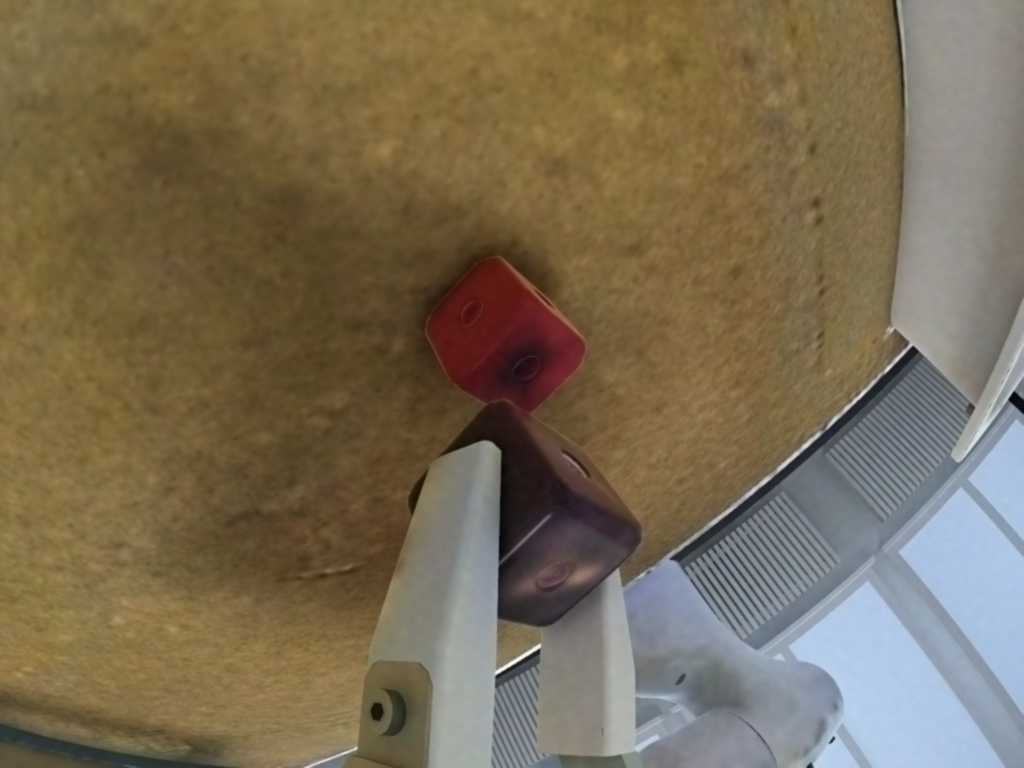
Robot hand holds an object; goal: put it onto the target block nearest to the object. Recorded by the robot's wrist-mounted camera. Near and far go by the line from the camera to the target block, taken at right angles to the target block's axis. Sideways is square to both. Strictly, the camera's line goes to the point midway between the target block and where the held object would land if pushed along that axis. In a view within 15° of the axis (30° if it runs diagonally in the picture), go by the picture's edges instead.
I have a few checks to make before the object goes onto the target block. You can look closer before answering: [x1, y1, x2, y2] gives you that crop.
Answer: [310, 260, 800, 750]
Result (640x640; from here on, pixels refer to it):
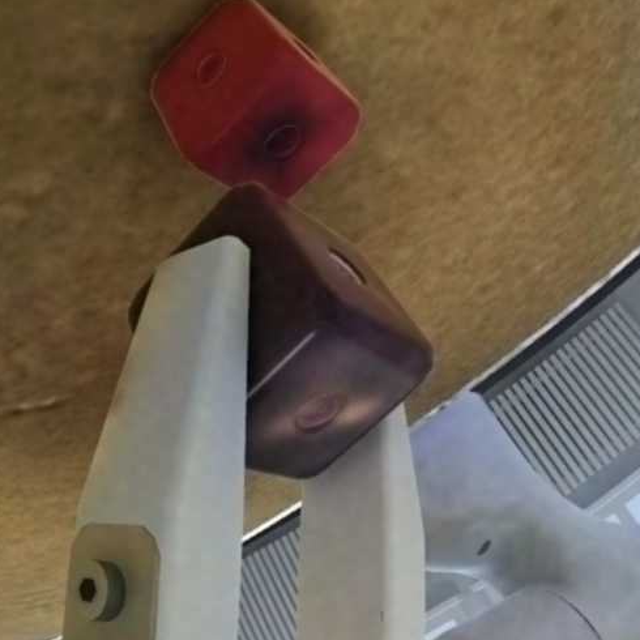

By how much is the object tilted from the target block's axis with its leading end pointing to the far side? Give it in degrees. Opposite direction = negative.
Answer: 8

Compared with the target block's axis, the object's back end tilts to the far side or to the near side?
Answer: Near side

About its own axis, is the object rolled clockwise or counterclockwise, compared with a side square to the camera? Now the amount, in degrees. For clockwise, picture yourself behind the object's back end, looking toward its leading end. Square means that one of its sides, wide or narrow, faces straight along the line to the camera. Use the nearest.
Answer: 25 degrees counterclockwise

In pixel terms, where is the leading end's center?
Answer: (241, 273)

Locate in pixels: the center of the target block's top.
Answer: (285, 143)

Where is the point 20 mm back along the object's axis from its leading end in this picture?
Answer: (281, 346)

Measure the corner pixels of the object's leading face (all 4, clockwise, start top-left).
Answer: (239, 168), (354, 243), (243, 355), (118, 304)

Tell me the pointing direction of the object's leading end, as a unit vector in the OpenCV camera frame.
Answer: [-0.37, -0.52, 0.77]

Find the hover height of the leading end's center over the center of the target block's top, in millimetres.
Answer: 23.5

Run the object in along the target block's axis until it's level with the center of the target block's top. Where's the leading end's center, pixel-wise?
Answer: (200, 195)

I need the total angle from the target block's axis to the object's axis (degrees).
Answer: 8
